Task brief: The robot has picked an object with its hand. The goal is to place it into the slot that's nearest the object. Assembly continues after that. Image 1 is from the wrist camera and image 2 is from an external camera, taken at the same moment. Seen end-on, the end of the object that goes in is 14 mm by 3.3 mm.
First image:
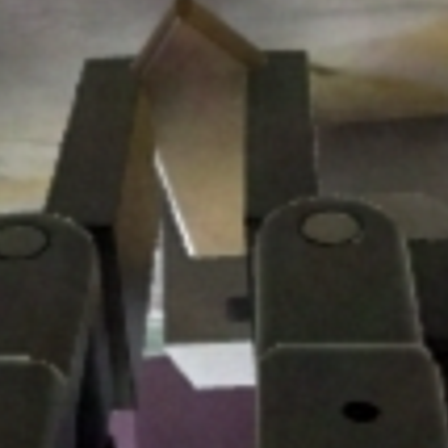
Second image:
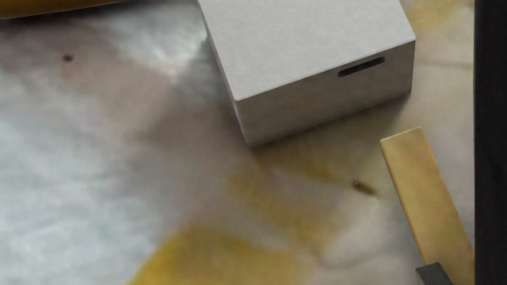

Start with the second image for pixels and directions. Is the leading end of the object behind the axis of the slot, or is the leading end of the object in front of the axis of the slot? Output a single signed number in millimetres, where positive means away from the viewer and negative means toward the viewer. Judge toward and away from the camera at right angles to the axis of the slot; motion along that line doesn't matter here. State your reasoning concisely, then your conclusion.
Leading end at (399, 133), slot at (361, 67)
Gap along the axis ≈ 22.0 mm
Pushed straight in, it lands at (372, 70)
Its miss has a component of 7.7 px away from the viewer
Scale that way ≈ 1.46 px/mm
Offset = 7.7 / 1.46 = 5.3 mm
Answer: 5.3
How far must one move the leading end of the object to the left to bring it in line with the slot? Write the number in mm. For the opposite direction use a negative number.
2.4
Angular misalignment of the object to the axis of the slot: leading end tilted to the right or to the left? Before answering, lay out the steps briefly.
Leading end at (399, 133)
30 mm back along its center line: (436, 228)
If it were straight, that would be at (439, 225)
The difference has a component of 3.5 px to the left
At about 3.6 px/mm, that's 3.5 / 3.6 = 1.0 mm
Its rear end leans asin(1.0 / 30) = 2° that way, so its leading end points to the right
Answer: Right
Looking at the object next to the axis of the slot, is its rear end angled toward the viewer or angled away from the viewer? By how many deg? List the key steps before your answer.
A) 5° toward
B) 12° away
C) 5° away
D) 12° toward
Leading end at (399, 133)
30 mm back along its center line: (436, 228)
If it were straight, that would be at (439, 225)
The difference has a component of 2.6 px away from the viewer
At about 1.01 px/mm, that's 2.6 / 1.01 = 2.6 mm
Its rear end leans asin(2.6 / 30) = 5° that way, so its leading end points toward the viewer
Answer: C
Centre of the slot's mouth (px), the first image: (273, 307)
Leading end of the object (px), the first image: (237, 246)
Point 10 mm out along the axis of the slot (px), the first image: (268, 294)
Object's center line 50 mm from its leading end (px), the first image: (204, 104)
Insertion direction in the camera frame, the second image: [-0.31, -0.86, 0.41]
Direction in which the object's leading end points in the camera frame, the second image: [-0.30, -0.89, 0.33]
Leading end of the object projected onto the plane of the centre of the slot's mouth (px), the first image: (249, 278)
